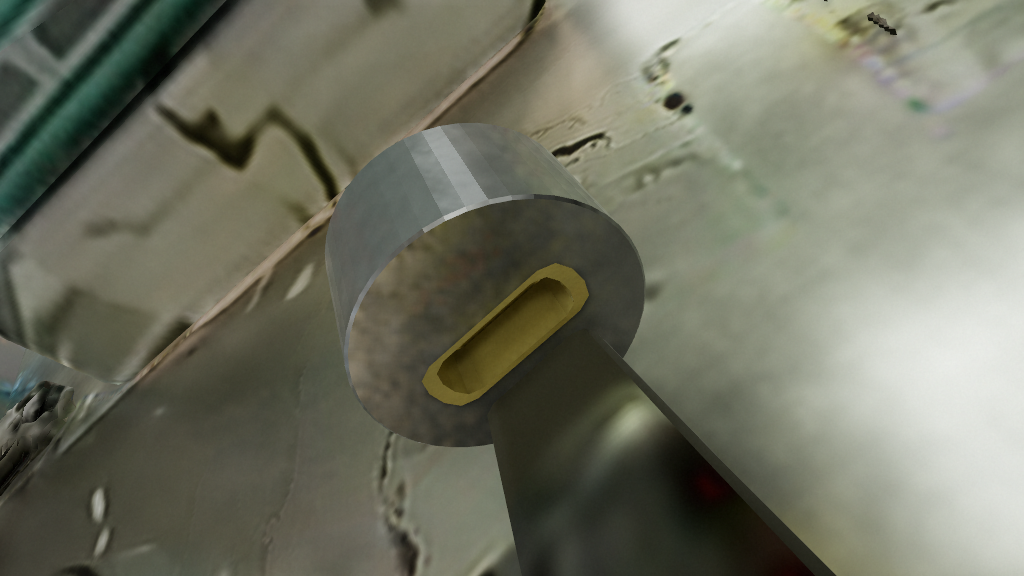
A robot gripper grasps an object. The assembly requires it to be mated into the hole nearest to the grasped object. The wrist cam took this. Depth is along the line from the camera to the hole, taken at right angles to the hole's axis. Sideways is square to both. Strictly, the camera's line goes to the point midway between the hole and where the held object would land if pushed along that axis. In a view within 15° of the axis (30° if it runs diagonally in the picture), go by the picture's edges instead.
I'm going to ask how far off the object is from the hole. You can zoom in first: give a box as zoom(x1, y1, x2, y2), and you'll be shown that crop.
zoom(340, 136, 780, 576)
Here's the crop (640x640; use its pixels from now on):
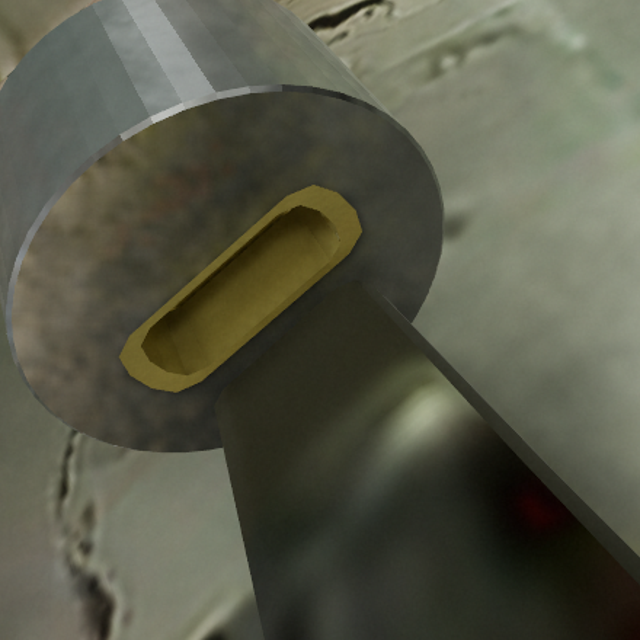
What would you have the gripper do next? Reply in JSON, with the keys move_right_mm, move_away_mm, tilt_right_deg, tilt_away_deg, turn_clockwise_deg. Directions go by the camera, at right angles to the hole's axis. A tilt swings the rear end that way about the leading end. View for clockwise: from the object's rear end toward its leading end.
{"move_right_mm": -3.1, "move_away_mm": -6.5, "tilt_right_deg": 1, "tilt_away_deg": 9, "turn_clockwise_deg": 0}
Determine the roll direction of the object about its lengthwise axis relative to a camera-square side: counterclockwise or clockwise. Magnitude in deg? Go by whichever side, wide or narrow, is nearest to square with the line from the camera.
counterclockwise, 18°
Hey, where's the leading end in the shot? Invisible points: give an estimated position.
[302, 359]
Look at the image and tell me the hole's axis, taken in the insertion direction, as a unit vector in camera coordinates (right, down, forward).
[-0.33, -0.56, 0.76]
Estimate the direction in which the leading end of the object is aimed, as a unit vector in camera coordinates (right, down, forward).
[-0.26, -0.45, 0.85]
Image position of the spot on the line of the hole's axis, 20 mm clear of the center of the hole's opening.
[294, 396]
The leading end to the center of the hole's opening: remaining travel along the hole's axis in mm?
9.9 mm
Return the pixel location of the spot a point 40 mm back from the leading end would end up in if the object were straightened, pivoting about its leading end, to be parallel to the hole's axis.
[448, 625]
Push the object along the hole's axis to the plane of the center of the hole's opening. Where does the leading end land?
[276, 312]
